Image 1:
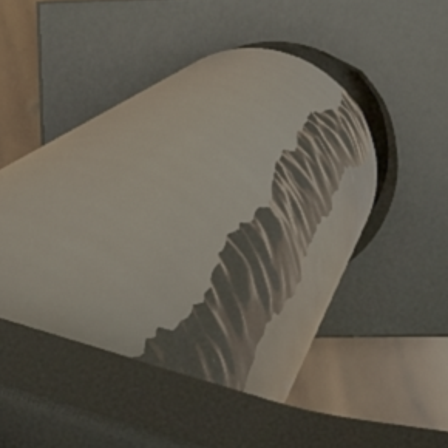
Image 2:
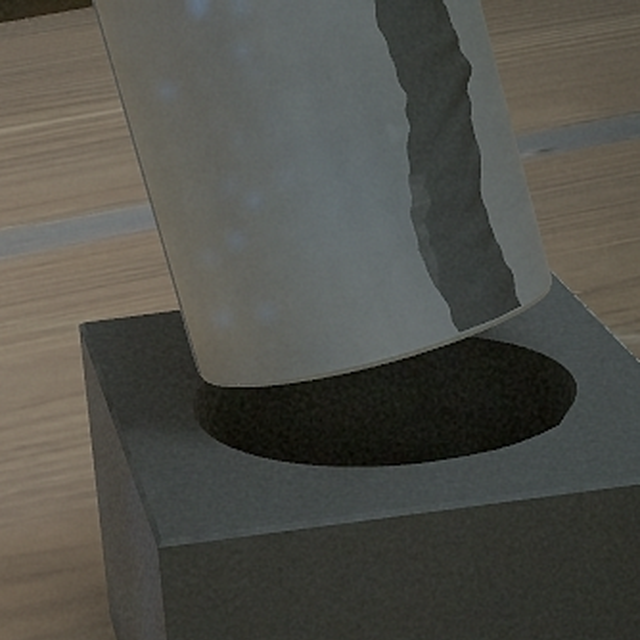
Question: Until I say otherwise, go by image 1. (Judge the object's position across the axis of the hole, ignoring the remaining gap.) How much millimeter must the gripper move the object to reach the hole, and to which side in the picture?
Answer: 3.1 mm to the right
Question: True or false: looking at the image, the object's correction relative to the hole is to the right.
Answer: True
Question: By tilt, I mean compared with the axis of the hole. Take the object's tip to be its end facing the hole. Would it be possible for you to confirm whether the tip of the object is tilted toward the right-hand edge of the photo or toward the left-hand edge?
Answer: It is tilted toward the right-hand edge.
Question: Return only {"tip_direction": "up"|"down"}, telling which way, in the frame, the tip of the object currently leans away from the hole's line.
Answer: {"tip_direction": "up"}
